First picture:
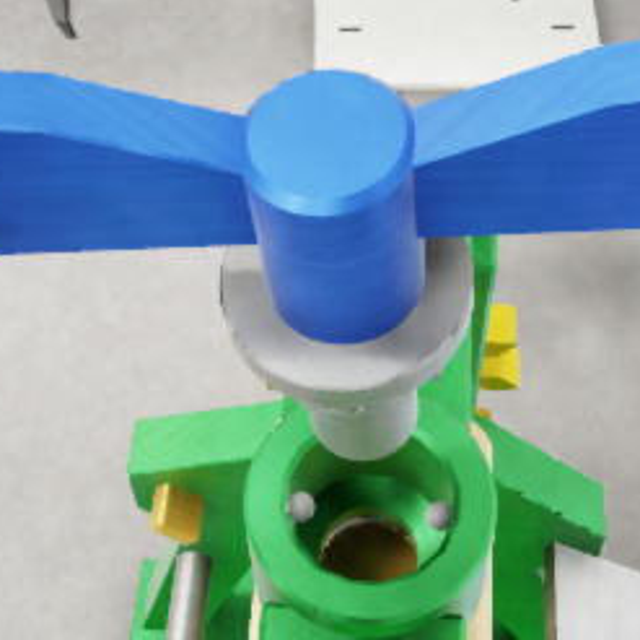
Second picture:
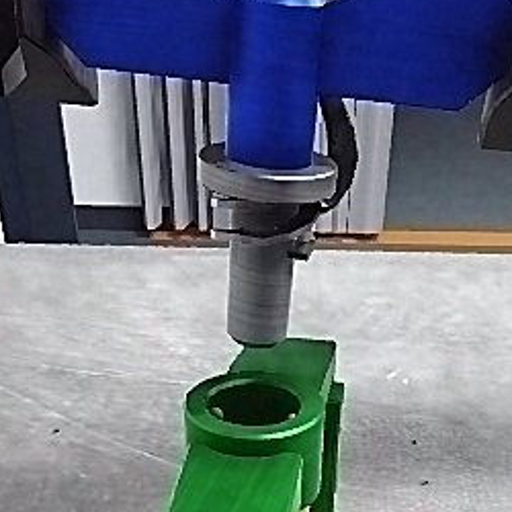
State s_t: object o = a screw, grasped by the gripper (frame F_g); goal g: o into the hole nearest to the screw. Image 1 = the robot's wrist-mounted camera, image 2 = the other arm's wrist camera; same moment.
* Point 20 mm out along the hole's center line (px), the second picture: [254, 302]

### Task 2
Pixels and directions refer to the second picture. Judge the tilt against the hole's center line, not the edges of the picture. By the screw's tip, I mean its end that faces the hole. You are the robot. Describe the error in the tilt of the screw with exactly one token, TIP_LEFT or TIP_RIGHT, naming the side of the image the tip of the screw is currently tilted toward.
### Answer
TIP_LEFT

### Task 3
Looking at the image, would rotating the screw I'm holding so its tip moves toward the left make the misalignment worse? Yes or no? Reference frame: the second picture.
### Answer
Yes
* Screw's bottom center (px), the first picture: [364, 416]
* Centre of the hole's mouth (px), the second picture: [254, 401]
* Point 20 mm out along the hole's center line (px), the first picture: [372, 418]

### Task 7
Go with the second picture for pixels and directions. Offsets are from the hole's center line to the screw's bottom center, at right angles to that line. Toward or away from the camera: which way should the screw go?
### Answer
Away from the camera
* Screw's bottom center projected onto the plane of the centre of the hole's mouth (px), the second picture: [256, 409]
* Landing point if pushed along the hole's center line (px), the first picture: [363, 471]
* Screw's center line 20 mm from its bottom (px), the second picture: [264, 225]
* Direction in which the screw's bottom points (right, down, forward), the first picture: [0.08, 0.58, 0.81]
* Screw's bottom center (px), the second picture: [256, 339]
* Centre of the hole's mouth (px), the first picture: [369, 497]
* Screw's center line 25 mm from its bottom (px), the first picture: [349, 302]

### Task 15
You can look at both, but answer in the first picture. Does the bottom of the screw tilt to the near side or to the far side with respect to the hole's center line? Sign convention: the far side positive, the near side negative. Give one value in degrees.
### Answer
2

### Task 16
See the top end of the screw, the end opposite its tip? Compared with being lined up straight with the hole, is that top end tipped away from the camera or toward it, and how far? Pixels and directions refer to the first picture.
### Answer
Toward the camera, 2 degrees.

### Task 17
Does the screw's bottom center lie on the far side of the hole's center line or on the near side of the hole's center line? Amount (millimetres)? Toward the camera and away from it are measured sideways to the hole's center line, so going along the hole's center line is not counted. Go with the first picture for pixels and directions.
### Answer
Far side, 3 mm

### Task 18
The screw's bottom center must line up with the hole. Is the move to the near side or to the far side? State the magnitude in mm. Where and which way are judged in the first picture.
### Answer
Near side, 3 mm
